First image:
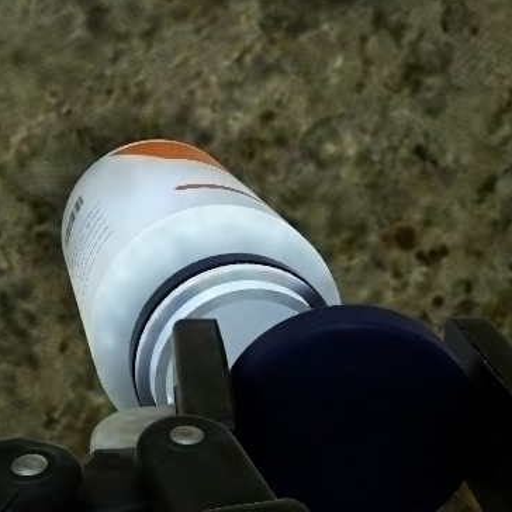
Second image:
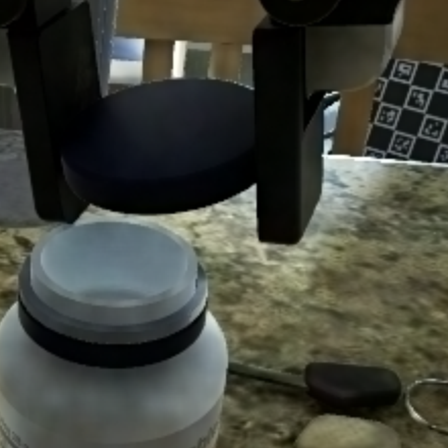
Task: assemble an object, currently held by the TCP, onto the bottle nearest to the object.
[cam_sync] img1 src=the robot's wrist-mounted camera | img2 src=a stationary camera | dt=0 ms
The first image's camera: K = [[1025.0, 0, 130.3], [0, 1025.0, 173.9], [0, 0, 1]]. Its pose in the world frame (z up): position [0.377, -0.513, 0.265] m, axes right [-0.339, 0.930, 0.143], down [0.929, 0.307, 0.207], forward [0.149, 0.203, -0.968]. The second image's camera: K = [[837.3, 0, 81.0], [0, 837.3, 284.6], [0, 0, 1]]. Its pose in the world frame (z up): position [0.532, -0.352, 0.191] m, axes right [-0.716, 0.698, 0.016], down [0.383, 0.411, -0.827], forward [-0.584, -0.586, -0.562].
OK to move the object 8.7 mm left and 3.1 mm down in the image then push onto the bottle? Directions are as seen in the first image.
No. Tilt the object's back end 8 deg right and 8 deg up in the image, pivoting on its leading end. Then make that move, and push it straight on.

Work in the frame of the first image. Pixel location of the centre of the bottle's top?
(248, 379)

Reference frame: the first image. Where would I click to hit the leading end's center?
(341, 416)

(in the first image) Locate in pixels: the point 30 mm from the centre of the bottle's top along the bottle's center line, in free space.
(300, 462)

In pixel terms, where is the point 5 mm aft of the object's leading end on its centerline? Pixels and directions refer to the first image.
(348, 435)

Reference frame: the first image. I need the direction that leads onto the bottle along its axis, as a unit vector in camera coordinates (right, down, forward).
[-0.14, -0.21, 0.97]

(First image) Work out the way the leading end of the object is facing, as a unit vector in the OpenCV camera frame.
[0.00, -0.34, 0.94]

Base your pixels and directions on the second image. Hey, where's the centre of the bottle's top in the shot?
(114, 258)

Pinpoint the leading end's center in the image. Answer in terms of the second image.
(169, 155)

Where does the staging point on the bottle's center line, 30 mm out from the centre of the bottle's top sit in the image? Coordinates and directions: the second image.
(120, 115)

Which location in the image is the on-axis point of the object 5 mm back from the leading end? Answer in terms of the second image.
(166, 131)

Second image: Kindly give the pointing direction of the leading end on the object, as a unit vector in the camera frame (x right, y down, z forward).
[0.18, 0.78, 0.60]

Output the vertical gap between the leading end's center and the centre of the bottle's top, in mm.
22.7

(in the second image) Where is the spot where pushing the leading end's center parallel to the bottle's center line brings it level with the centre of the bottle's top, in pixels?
(160, 261)

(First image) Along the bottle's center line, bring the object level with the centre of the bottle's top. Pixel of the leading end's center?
(297, 359)

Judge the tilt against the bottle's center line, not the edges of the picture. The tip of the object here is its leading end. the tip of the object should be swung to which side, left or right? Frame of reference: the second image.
left

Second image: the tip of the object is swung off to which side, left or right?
right
